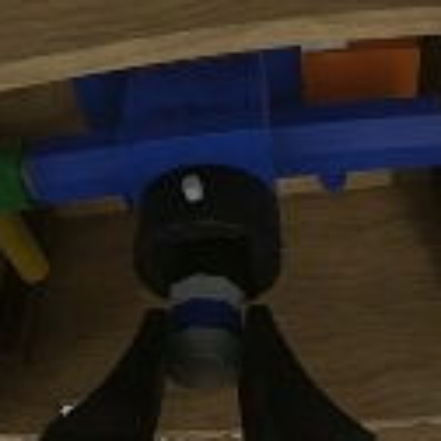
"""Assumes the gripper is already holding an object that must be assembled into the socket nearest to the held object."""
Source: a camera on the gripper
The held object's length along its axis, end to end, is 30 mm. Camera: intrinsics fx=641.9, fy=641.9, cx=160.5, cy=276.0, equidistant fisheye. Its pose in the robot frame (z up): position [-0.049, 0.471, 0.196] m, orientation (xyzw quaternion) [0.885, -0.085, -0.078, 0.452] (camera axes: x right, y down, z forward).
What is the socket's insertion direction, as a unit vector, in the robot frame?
[0.00, 0.00, -1.00]

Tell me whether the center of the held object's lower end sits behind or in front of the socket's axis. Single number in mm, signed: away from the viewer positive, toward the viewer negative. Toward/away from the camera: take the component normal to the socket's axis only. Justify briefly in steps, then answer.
Leading end at (205, 291), socket at (207, 270)
Gap along the axis ≈ 0.7 mm
Pushed straight in, it lands at (205, 289)
Its miss has a component of 19.8 px away from the viewer
Scale that way ≈ 1.88 px/mm
Offset = 19.8 / 1.88 = 10.5 mm
Answer: 10.5

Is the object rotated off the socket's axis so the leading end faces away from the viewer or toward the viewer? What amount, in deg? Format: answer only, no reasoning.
0°

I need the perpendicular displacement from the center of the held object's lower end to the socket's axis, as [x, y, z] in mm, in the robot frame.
[2.2, 10.3, 0.0]

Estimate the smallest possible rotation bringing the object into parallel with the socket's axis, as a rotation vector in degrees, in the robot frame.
[0, 0, 0]

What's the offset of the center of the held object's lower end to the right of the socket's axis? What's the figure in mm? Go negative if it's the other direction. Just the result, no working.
-0.3

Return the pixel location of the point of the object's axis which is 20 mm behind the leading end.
(203, 347)

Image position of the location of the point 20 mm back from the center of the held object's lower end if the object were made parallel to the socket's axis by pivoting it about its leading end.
(203, 347)
